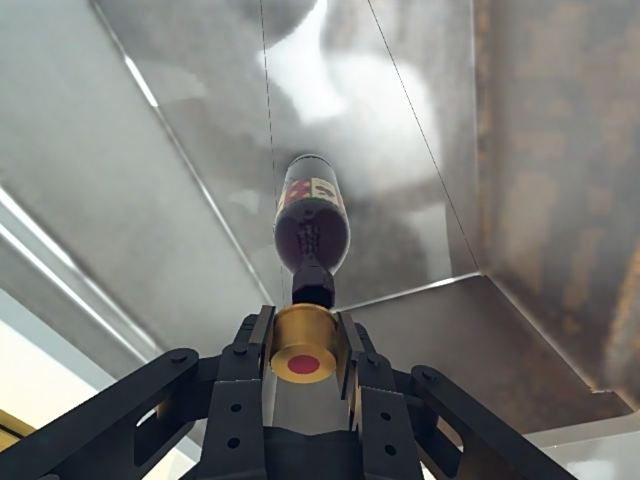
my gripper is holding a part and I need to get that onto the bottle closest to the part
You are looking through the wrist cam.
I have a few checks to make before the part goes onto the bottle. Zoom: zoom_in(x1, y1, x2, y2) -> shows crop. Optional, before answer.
zoom_in(240, 220, 400, 380)
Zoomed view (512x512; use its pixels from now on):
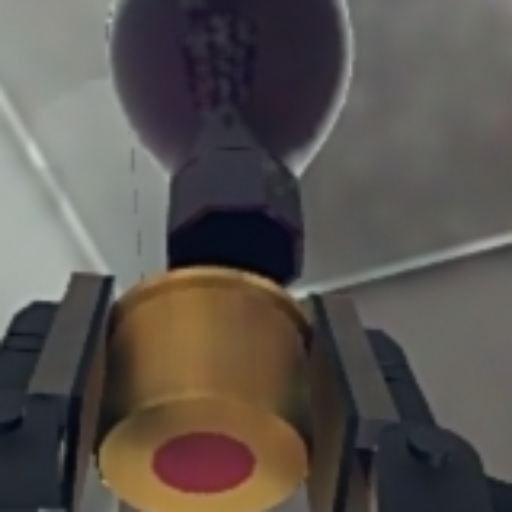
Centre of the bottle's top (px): (235, 256)
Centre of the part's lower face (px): (207, 344)
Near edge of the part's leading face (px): (206, 267)
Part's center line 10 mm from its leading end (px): (205, 400)
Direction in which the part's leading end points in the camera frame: [-0.02, -0.53, 0.85]
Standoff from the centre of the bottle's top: 22.3 mm
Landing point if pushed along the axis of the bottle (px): (209, 244)

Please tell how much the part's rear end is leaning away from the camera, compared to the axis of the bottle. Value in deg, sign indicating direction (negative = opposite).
1.6

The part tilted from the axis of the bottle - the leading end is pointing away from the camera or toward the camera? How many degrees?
1.6 deg toward

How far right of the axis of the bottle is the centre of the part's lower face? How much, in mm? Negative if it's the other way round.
-4.7

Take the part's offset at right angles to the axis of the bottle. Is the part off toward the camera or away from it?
toward

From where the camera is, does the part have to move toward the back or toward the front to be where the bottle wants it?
back
